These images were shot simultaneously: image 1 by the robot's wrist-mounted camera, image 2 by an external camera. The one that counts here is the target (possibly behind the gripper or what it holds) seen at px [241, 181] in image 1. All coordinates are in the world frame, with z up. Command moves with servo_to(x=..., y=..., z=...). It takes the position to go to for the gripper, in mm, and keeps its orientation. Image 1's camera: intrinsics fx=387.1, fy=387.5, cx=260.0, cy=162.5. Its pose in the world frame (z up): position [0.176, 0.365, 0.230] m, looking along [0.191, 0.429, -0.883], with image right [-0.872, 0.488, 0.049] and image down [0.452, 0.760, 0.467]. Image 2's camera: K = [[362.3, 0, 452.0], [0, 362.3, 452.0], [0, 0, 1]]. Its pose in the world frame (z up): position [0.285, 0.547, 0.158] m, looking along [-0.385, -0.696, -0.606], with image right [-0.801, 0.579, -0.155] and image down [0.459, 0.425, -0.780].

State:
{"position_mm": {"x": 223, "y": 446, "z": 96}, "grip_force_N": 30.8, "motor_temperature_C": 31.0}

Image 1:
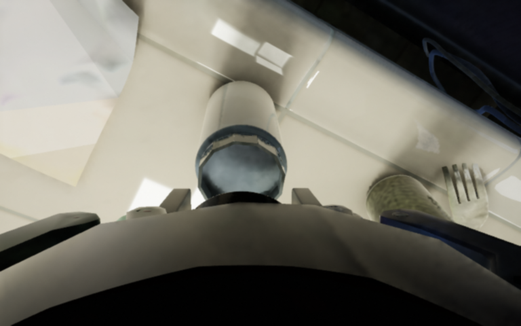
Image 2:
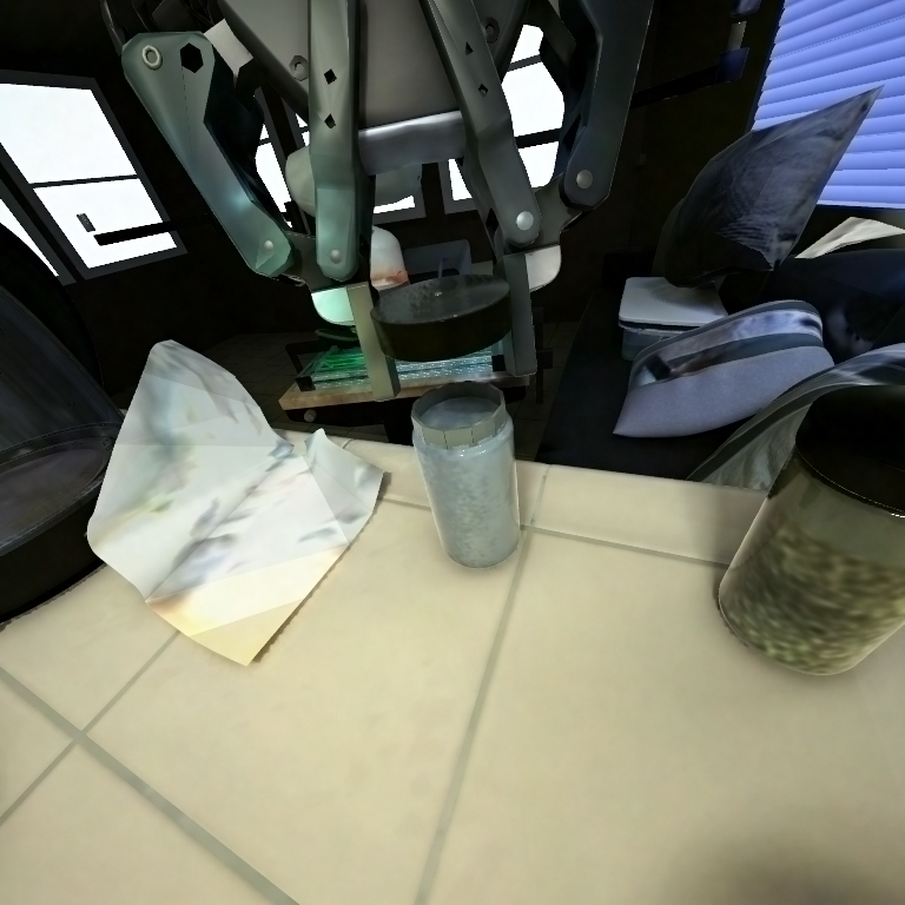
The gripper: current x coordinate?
223
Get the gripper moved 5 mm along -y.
servo_to(x=223, y=441, z=96)
